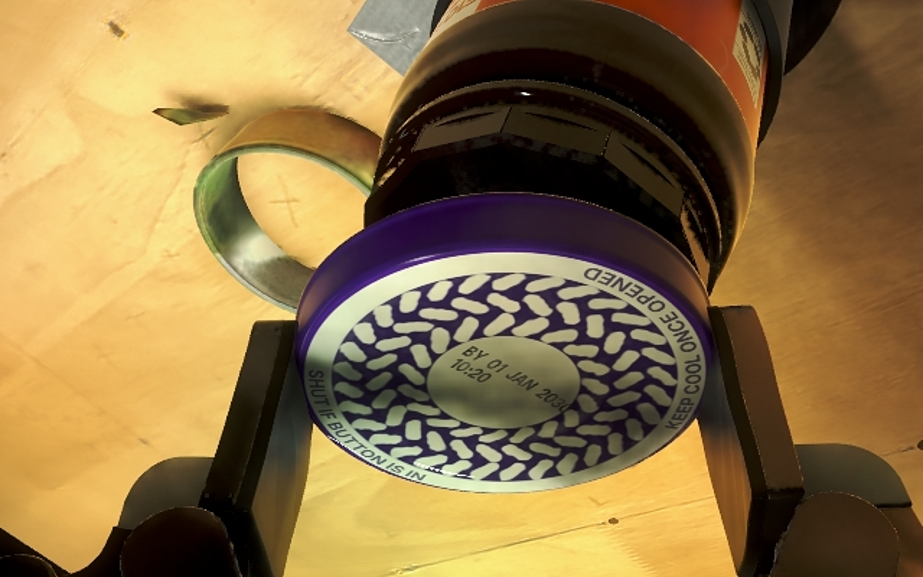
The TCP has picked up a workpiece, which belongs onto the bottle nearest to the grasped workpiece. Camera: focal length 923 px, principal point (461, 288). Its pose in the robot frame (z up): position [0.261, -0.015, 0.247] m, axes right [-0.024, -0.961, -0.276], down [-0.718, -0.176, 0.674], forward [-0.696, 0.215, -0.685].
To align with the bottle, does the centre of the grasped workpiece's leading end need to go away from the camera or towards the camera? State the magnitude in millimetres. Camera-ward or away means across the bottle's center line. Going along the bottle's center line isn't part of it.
1.8 mm towards
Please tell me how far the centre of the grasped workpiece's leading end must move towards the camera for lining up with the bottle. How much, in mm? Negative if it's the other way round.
+1.8
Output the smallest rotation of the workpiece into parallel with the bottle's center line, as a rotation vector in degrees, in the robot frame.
[-15, 4, 0]
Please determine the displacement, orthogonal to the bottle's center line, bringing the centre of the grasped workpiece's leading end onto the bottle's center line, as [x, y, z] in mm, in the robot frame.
[1.7, -0.5, 0.0]
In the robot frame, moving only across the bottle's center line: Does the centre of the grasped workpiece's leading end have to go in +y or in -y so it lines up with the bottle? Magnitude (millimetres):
0.5 mm -y
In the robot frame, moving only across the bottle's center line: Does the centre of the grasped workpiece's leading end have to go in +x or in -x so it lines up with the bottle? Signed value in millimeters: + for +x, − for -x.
+1.7
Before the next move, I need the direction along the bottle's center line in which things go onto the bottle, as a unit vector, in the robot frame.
[0.00, 0.00, -1.00]
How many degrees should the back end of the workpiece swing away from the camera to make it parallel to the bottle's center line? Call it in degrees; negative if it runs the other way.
-1
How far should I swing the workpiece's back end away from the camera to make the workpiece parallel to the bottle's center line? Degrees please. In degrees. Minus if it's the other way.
-1
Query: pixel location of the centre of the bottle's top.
(524, 281)
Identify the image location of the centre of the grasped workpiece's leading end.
(502, 342)
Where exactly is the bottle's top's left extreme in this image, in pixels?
(359, 224)
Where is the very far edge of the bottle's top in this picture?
(488, 384)
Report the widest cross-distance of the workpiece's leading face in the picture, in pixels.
415
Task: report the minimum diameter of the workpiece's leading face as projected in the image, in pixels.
262
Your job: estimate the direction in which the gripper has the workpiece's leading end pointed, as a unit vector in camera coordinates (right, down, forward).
[0.01, -0.74, 0.67]
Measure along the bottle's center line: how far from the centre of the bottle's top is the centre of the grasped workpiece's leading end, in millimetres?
13.3 mm
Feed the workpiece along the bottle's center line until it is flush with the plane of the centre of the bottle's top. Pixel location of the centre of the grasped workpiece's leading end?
(521, 287)
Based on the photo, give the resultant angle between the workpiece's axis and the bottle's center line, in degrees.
16
